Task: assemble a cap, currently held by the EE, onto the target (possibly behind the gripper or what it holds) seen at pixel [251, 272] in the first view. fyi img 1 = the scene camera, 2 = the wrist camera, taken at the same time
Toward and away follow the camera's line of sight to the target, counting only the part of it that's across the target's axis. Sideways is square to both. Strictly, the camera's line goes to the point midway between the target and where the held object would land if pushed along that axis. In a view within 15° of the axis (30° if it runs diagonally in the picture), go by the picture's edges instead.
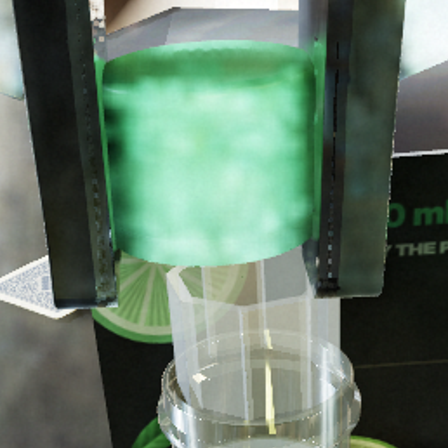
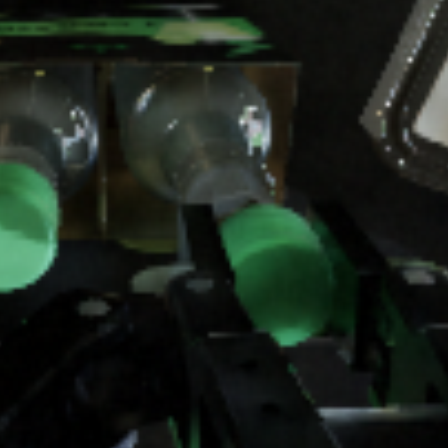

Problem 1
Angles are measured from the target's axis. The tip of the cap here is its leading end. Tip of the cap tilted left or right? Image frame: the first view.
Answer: Left
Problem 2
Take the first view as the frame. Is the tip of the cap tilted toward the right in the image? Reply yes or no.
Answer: no
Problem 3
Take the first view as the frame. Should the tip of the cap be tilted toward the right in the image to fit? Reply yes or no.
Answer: yes
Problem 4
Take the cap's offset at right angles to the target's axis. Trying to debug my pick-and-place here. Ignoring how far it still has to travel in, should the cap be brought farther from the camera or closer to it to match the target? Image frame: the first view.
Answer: Closer
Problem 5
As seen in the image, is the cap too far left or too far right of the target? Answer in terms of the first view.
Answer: Too far left
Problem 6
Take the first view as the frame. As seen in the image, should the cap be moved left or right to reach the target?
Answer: Right
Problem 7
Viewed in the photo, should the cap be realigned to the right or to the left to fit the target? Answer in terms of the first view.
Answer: Right
